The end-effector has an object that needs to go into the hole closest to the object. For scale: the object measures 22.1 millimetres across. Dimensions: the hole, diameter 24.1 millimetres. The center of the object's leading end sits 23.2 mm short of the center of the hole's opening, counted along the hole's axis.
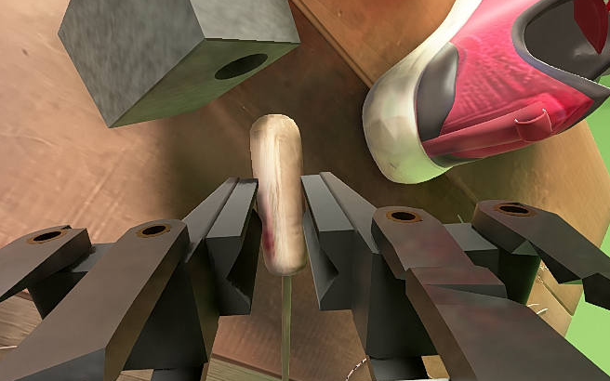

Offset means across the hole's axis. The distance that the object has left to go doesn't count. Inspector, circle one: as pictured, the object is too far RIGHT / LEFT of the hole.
Right
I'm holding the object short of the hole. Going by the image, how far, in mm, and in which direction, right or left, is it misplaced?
5 mm, right
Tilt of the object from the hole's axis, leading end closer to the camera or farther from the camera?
Farther
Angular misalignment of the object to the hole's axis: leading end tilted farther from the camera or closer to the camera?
Farther
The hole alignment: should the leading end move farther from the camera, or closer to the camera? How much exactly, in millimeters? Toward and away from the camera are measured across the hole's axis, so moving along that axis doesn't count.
10 mm farther
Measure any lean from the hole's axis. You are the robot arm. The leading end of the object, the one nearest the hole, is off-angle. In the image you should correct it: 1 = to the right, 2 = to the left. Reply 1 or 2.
2
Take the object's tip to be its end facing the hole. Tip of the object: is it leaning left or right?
Right.
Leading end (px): [272, 115]
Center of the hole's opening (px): [241, 67]
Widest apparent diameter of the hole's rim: 57 px
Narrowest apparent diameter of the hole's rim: 16 px
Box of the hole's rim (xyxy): [214, 53, 267, 79]
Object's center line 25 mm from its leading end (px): [278, 176]
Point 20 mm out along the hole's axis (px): [258, 114]
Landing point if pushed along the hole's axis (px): [250, 56]
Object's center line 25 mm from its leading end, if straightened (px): [292, 172]
